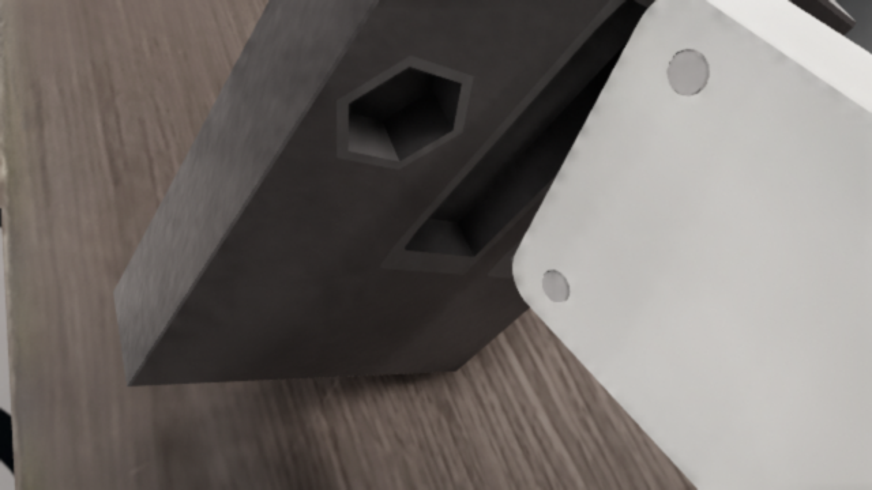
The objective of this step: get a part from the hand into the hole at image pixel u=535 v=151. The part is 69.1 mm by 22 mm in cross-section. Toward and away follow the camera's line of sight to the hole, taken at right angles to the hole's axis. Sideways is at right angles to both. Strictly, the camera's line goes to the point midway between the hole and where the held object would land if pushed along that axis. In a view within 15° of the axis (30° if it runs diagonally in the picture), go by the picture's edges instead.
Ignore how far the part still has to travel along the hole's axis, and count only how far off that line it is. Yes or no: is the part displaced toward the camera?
Yes

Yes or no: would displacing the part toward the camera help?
No

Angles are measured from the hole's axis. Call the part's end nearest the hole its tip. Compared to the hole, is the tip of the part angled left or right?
Left.

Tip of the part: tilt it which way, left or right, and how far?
15° to the right

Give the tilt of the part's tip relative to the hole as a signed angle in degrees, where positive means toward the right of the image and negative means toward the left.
-15°

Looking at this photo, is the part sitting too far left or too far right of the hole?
It's sitting too far right.

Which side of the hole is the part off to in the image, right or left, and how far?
Right, 12.1 mm

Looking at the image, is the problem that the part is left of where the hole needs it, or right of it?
It's right of it.

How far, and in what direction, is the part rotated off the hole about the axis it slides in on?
15 degrees counterclockwise
